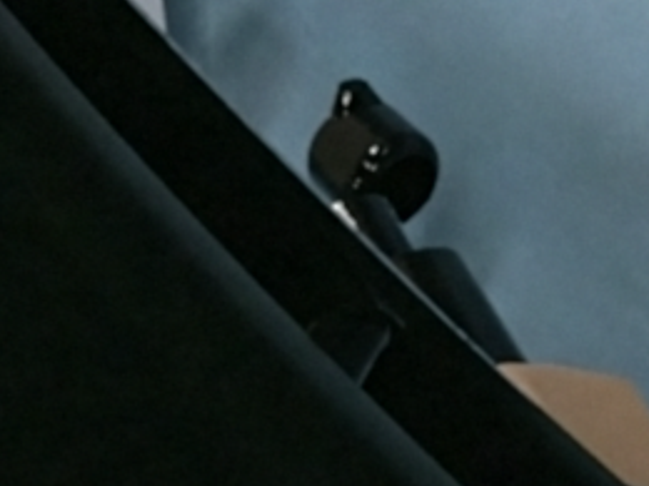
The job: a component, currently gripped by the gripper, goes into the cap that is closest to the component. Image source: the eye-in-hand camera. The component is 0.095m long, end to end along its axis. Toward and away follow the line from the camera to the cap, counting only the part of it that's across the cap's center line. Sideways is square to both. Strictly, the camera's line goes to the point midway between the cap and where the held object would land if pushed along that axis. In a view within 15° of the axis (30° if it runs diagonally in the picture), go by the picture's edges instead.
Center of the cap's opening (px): [401, 192]
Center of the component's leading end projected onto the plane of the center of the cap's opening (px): [324, 203]
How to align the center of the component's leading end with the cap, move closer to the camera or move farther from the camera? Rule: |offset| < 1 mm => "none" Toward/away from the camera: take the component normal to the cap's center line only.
Farther
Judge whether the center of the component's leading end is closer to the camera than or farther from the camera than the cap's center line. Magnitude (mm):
Closer, 9.3 mm
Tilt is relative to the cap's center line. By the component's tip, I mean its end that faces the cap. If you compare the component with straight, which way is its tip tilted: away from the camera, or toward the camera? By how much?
Toward the camera, 11 degrees
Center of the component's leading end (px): [344, 224]
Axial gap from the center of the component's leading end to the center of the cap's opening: 4.5 mm
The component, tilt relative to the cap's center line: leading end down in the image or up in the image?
Up
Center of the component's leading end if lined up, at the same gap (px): [422, 212]
